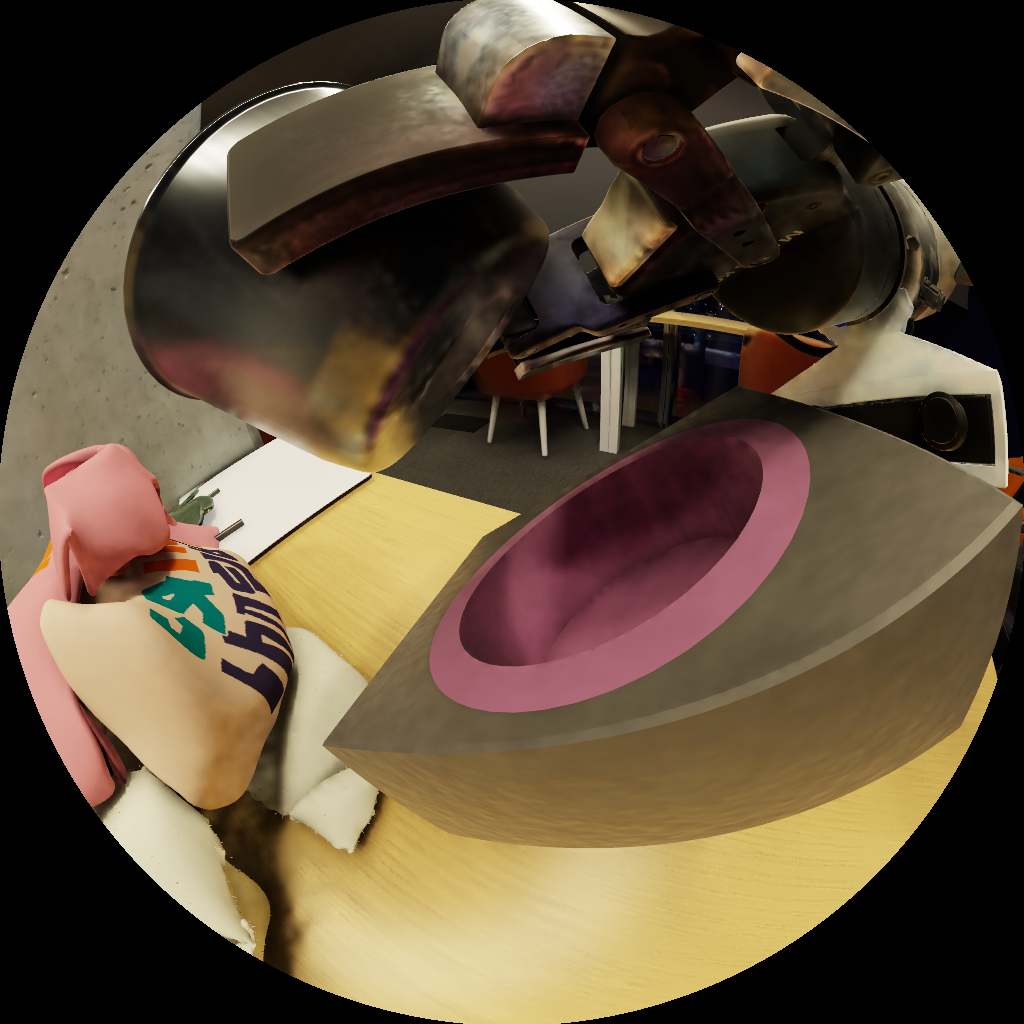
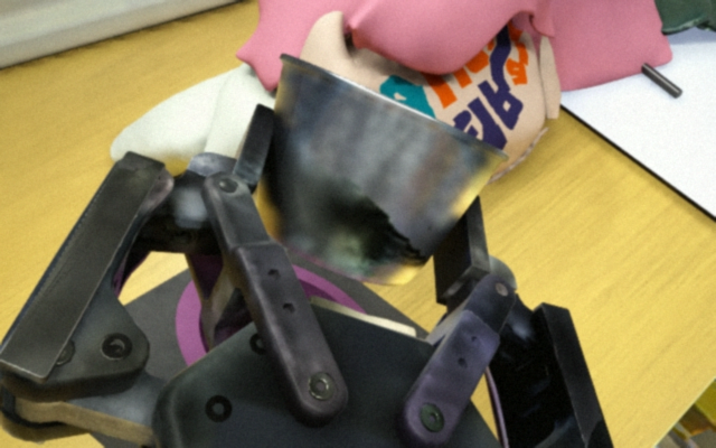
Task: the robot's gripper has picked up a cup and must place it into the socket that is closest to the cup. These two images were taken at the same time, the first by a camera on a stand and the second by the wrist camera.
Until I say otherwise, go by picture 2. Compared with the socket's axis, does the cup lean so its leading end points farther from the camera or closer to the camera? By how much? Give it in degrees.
closer, 17°

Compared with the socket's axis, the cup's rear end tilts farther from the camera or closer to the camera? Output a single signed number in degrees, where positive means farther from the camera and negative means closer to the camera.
17

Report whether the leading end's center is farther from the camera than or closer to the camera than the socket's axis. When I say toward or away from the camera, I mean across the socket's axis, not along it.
farther
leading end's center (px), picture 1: (464, 354)
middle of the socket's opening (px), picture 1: (596, 529)
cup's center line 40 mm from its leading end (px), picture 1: (318, 265)
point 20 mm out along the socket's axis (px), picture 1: (542, 449)
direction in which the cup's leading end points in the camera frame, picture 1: [0.81, 0.56, 0.18]
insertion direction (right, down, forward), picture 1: [0.58, 0.80, 0.17]
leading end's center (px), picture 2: (332, 247)
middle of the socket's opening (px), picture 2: (292, 337)
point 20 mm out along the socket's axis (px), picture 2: (313, 301)
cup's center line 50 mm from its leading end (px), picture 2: (393, 111)
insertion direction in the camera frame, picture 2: [-0.45, 0.75, 0.48]
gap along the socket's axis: 43.7 mm
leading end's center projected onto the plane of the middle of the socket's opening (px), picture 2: (284, 331)
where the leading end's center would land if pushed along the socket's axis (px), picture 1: (595, 538)
